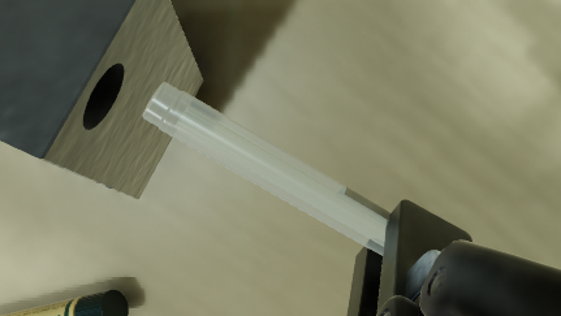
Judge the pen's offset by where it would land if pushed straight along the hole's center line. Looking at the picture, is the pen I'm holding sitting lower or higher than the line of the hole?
higher
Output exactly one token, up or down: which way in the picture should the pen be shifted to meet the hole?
down
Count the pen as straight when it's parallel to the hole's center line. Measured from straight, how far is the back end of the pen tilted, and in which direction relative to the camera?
9°, away from the camera
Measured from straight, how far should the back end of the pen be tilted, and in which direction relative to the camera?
9°, toward the camera
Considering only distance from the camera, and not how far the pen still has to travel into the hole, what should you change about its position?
Move it closer to the camera
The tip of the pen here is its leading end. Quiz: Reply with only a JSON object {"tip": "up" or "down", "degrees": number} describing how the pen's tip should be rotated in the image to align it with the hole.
{"tip": "down", "degrees": 5}
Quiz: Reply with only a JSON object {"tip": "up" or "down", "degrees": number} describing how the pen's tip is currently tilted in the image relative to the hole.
{"tip": "up", "degrees": 5}
